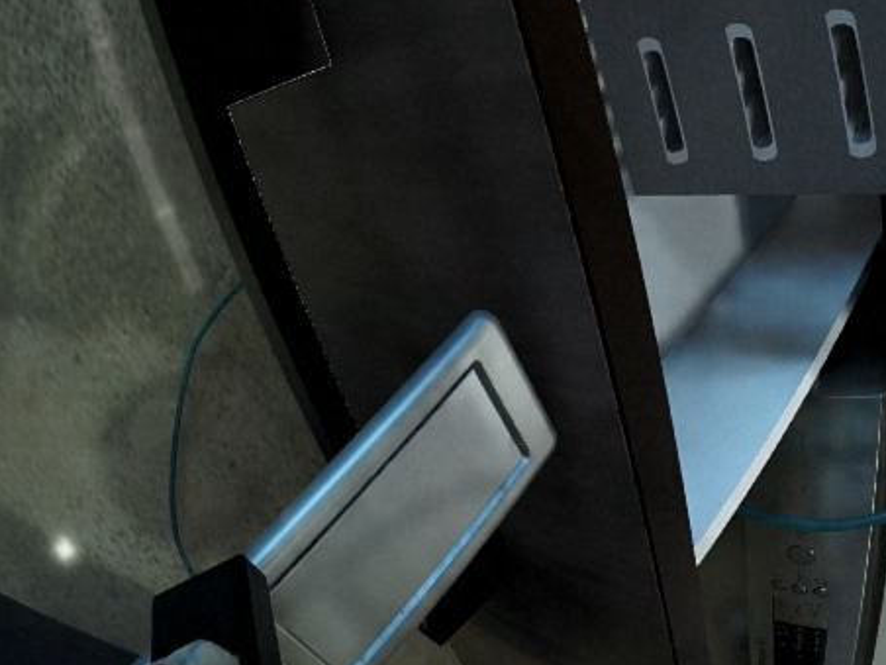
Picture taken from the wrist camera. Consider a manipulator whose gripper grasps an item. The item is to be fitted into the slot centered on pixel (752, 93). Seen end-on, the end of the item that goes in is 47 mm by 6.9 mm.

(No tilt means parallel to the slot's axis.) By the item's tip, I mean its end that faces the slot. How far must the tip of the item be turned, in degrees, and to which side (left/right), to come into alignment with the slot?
5 degrees, right

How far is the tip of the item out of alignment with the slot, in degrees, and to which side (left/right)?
5 degrees, left

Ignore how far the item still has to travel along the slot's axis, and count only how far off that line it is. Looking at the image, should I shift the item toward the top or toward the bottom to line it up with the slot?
Shift it toward the top of the image.

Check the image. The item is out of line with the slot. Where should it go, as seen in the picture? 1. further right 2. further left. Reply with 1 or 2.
2

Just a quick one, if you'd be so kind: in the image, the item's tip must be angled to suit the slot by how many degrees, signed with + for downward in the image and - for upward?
+7°
